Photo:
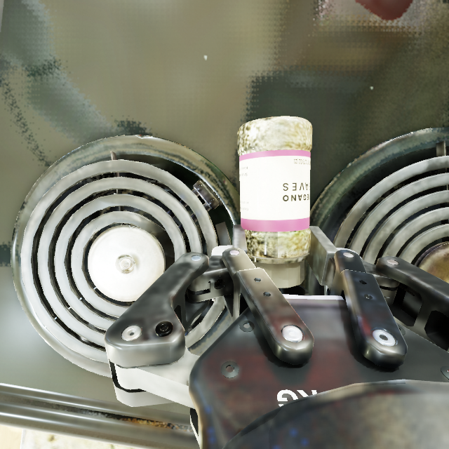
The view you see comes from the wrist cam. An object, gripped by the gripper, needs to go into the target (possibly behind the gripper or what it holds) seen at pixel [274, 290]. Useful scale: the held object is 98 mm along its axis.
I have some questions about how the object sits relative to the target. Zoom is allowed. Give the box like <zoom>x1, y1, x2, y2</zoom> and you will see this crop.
<zoom>130, 90, 380, 340</zoom>
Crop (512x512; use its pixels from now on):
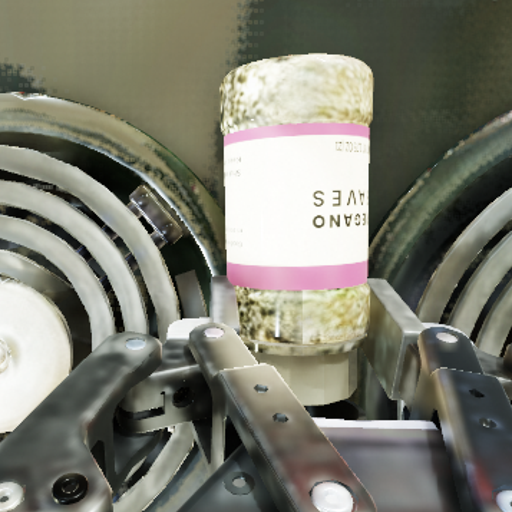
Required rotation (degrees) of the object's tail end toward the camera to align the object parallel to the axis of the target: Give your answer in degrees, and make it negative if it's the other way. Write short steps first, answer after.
If it were straight, the object would be seen about 74° from end-on
It's seen about 71° from end-on
Its tail end leans 74 - 71 = 3° toward the camera, so its leading end points away from the camera
Answer: -3
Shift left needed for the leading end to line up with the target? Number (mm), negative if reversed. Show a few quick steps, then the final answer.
Leading end at x=296, y=384, target at x=296, y=409
Gap along the axis ≈ 8.7 mm
Pushed straight in, it lands at x=296, y=410
Its miss has a component of 0.6 px right
Scale that way ≈ 3.09 px/mm
Offset = 0.6 / 3.09 = 0.2 mm
Answer: 0.2
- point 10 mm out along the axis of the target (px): x=295, y=380
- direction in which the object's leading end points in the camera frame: [0.03, 0.99, 0.13]
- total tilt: 4 deg
